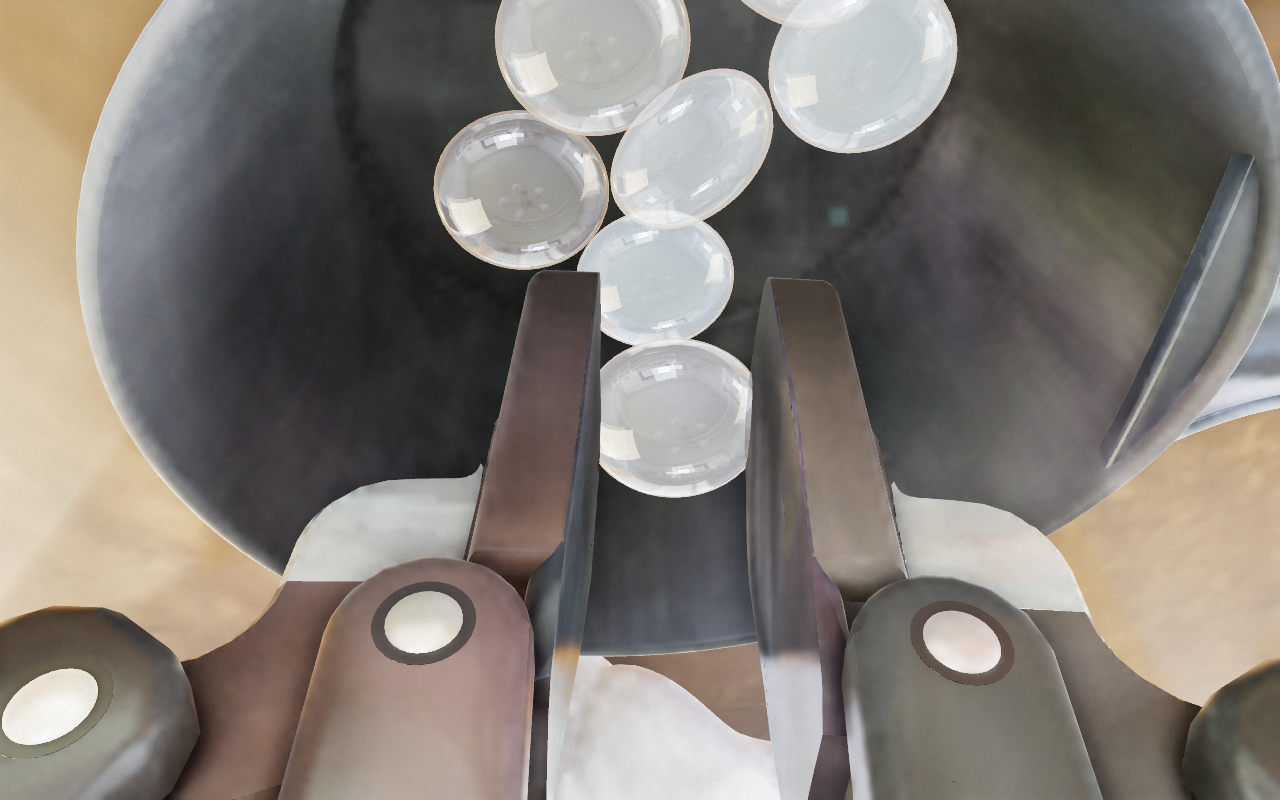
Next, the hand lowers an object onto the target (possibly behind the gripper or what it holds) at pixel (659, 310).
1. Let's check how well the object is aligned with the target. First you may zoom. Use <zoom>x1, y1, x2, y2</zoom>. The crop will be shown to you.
<zoom>510, 210, 820, 520</zoom>
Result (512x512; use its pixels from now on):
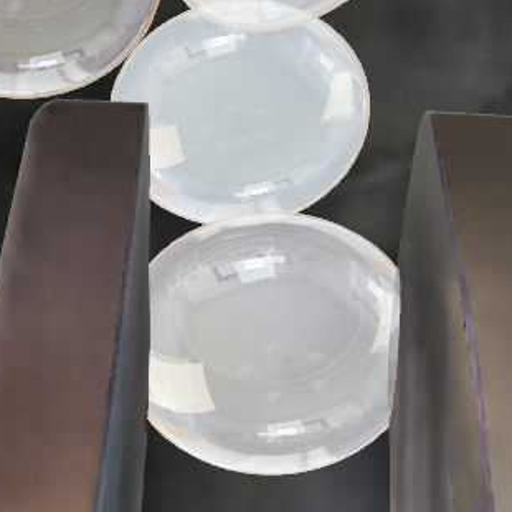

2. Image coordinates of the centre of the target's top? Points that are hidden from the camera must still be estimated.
[247, 165]

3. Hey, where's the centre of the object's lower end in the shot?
[270, 313]

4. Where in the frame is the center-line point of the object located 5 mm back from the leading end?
[271, 362]

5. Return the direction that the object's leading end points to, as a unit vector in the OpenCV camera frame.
[0.02, -0.61, 0.79]

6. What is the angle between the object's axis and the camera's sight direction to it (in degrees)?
38°

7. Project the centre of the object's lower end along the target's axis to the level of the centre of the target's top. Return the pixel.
[248, 167]

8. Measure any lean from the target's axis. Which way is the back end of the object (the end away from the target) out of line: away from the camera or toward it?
Toward it

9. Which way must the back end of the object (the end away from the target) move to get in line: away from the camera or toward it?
Away from the camera
